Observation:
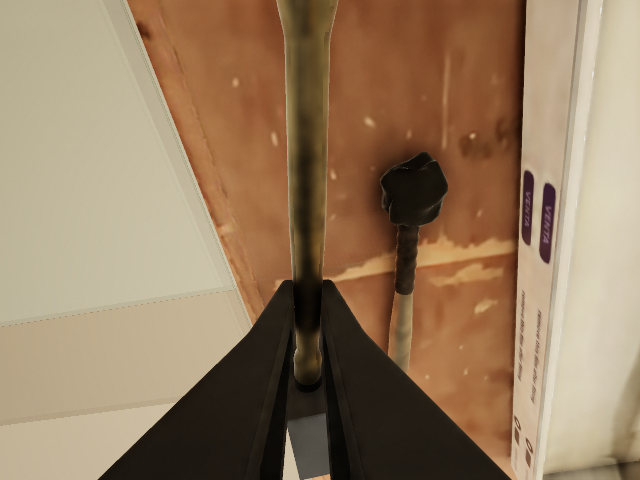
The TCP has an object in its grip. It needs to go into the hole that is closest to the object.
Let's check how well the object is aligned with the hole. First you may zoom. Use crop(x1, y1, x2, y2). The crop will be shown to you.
crop(250, 290, 360, 400)
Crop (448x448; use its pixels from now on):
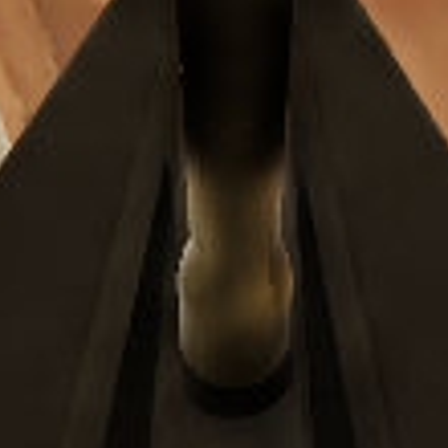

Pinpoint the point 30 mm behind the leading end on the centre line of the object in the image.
(234, 107)

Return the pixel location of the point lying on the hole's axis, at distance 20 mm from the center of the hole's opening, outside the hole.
(211, 211)

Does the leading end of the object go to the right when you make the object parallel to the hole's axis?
Yes

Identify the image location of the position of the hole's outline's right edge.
(296, 353)

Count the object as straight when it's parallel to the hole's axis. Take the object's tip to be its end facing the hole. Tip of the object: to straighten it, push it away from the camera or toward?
Toward

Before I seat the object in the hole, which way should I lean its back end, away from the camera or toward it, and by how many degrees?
Away from the camera, by 4 degrees.

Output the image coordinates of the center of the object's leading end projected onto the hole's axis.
(234, 346)

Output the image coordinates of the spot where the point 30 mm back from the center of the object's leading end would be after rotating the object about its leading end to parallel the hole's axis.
(193, 95)

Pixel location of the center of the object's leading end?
(234, 343)

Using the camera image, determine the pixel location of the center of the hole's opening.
(237, 365)

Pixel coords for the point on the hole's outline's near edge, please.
(246, 417)

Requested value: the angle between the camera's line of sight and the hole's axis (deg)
38°

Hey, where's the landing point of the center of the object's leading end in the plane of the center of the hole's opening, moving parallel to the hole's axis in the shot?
(238, 362)

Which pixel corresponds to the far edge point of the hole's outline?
(229, 317)
